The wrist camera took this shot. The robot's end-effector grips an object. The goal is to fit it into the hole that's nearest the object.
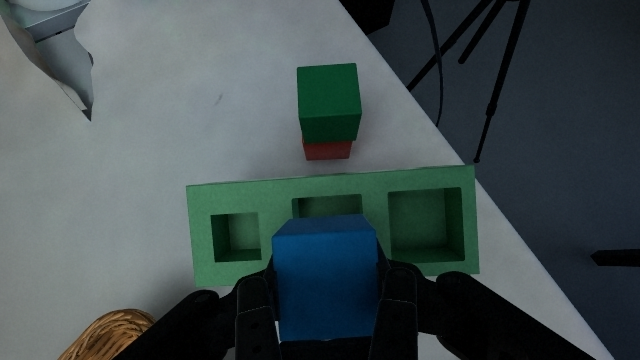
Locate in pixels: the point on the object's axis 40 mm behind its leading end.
(327, 278)
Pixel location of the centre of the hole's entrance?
(328, 232)
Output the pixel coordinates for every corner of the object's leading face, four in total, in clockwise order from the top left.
(287, 218), (363, 213), (369, 290), (294, 295)
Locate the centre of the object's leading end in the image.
(328, 254)
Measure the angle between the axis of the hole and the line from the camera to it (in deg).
14.0°
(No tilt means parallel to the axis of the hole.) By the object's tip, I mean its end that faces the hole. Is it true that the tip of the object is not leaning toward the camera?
Yes
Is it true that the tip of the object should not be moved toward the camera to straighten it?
No
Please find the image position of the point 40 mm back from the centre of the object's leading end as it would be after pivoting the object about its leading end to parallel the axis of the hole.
(325, 281)
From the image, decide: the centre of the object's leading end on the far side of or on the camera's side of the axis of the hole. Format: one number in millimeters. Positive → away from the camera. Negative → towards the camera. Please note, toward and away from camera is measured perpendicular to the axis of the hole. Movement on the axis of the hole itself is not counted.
10.7
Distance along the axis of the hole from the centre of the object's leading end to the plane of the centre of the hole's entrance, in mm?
Hard to tell when looking along the axis: about 5 to 25 mm. A look from the side would help.
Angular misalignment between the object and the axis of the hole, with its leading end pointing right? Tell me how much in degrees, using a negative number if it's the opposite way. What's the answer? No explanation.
-1.0
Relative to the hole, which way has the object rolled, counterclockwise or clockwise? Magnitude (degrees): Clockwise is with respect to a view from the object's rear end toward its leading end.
counterclockwise, 0.3°
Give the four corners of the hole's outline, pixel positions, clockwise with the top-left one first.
(291, 198), (361, 193), (366, 265), (296, 269)
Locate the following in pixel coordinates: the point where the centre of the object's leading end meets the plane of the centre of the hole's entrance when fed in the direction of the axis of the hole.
(329, 247)
